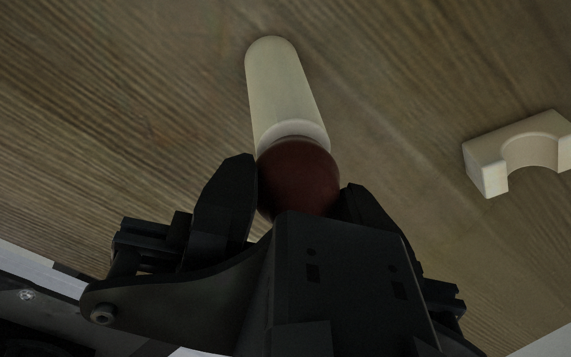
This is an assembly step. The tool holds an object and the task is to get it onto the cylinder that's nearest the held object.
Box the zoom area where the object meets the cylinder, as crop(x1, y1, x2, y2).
crop(210, 80, 360, 230)
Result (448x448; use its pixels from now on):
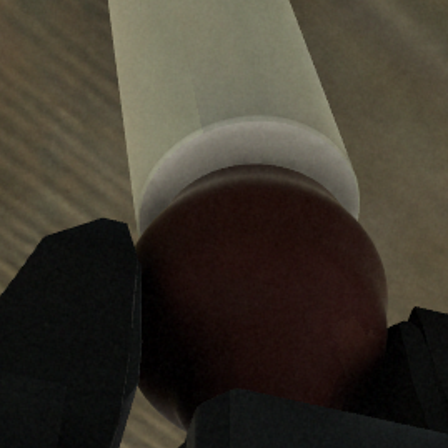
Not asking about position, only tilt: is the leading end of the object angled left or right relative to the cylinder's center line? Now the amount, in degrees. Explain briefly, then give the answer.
Leading end at (254, 246)
20 mm back along its center line: (255, 349)
If it were straight, that would be at (279, 345)
The difference has a component of 24.2 px left
At about 8.57 px/mm, that's 24.2 / 8.57 = 2.8 mm
Its tail end leans asin(2.8 / 20) = 8° that way, so its leading end points right
Answer: right, 8 degrees
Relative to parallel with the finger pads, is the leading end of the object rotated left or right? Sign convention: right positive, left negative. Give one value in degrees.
-1
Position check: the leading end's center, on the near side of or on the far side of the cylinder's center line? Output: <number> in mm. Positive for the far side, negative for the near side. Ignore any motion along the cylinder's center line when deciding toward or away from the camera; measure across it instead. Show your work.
Leading end at (254, 246), cylinder at (250, 219)
Gap along the axis ≈ 3.5 mm
Pushed straight on, it lands at (250, 230)
Its miss has a component of 10.7 px to the far side
Scale that way ≈ 6.24 px/mm
Offset = 10.7 / 6.24 = 1.7 mm
Answer: 1.7
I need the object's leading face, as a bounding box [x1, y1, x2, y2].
[153, 161, 355, 323]
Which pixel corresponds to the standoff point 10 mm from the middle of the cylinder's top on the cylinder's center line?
(261, 264)
